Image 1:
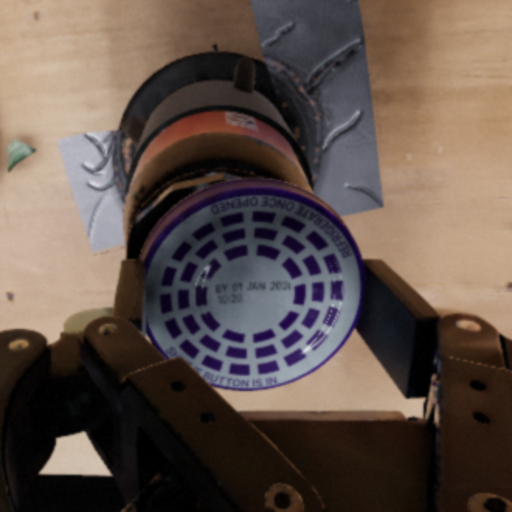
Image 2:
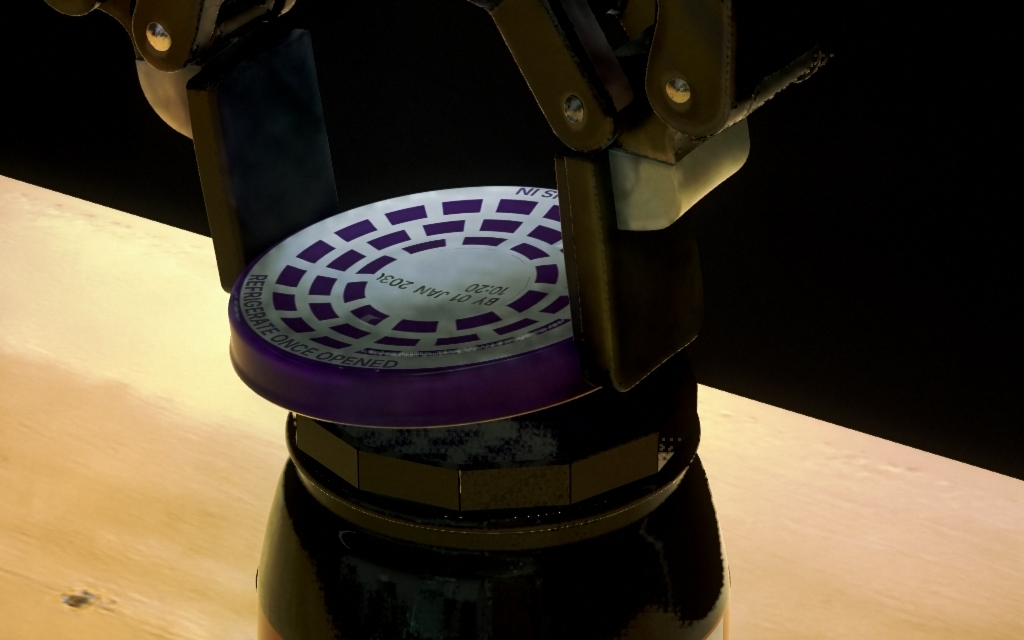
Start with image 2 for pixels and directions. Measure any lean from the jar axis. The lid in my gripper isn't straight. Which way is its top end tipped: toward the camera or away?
Away from the camera.
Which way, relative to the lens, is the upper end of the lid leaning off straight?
Away from the lens
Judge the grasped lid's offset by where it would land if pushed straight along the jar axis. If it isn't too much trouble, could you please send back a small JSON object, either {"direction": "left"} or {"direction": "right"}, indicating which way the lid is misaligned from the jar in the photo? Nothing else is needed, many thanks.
{"direction": "left"}
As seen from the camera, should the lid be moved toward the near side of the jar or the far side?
near
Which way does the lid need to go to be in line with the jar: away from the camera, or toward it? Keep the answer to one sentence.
It needs to go toward the camera.
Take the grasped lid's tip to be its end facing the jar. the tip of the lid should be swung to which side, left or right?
left
